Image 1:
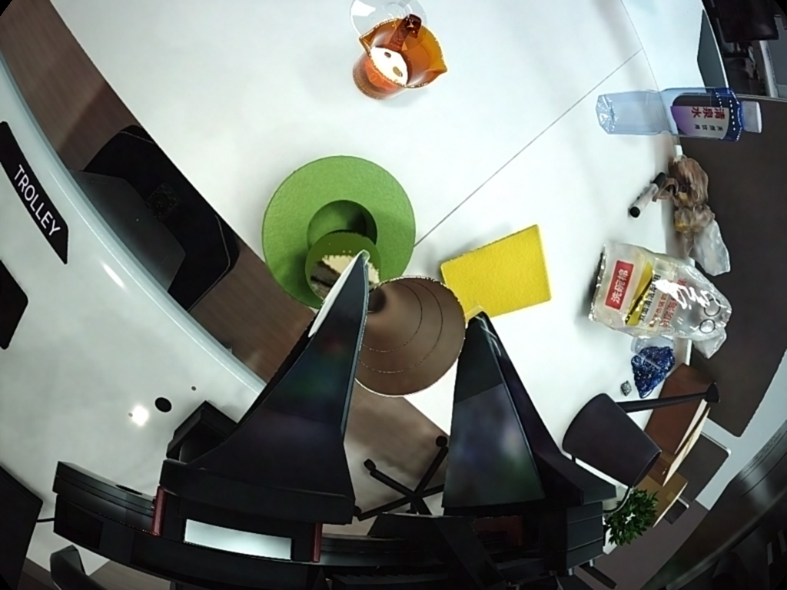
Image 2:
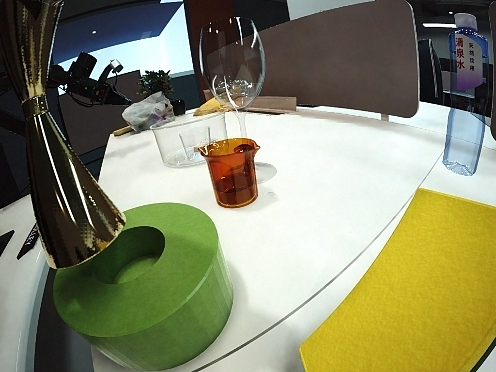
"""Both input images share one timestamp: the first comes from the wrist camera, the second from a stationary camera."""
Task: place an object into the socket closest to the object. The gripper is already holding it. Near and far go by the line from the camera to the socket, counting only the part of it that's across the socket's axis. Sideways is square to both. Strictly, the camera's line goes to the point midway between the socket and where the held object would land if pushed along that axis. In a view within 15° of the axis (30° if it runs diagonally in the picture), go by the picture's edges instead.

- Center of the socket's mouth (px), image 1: (342, 236)
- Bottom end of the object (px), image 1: (343, 267)
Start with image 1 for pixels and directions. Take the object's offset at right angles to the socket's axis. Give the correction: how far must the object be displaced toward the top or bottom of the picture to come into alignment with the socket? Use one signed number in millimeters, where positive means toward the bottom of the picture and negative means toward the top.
-17.6 mm
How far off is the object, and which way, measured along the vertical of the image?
17.6 mm toward the bottom
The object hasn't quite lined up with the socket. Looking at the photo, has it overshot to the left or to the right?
It has overshot to the left.
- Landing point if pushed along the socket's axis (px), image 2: (106, 270)
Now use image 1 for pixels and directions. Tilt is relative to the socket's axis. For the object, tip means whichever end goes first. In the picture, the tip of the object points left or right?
right
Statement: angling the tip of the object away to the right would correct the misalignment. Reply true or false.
false
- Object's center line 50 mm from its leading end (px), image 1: (359, 285)
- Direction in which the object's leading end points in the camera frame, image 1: [-0.31, -0.27, 0.91]
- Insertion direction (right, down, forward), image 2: [0.14, 0.88, 0.45]
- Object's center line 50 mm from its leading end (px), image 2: (46, 148)
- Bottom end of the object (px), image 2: (85, 237)
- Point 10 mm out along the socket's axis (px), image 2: (119, 239)
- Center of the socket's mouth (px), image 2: (126, 251)
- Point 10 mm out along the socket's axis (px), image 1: (345, 238)
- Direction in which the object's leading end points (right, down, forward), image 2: [0.19, 0.90, 0.40]
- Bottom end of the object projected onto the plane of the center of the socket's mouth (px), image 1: (336, 260)
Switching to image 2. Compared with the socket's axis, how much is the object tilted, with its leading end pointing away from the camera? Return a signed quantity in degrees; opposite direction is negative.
-4
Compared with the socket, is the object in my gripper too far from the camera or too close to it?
It's too close to the camera.
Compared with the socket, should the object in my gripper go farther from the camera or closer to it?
It should go farther from the camera.
